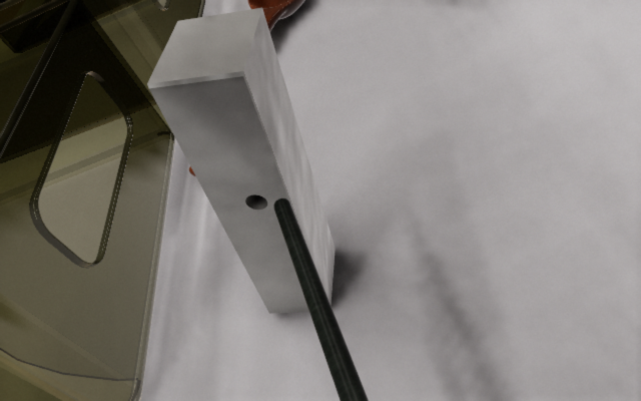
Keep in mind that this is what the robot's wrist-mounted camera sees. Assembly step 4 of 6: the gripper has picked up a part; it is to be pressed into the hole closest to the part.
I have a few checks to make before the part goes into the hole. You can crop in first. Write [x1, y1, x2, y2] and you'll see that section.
[210, 150, 360, 300]
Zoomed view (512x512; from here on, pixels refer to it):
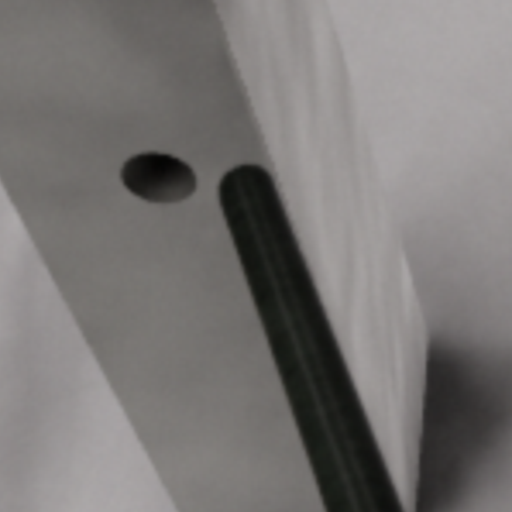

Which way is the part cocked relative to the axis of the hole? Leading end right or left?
left

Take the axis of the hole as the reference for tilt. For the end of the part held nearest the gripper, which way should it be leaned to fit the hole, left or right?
left

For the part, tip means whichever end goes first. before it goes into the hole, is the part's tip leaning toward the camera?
no

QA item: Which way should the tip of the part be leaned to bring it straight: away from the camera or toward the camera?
The tip should be leaned 8° toward the camera.

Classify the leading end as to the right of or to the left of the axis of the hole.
right

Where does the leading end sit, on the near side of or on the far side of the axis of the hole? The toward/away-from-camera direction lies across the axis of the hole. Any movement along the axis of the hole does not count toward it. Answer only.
near side
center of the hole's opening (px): (158, 178)
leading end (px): (242, 177)
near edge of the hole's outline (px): (162, 153)
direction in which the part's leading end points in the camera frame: [-0.30, -0.67, 0.68]
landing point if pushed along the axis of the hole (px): (249, 132)
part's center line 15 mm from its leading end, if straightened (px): (211, 362)
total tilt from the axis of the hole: 22 degrees
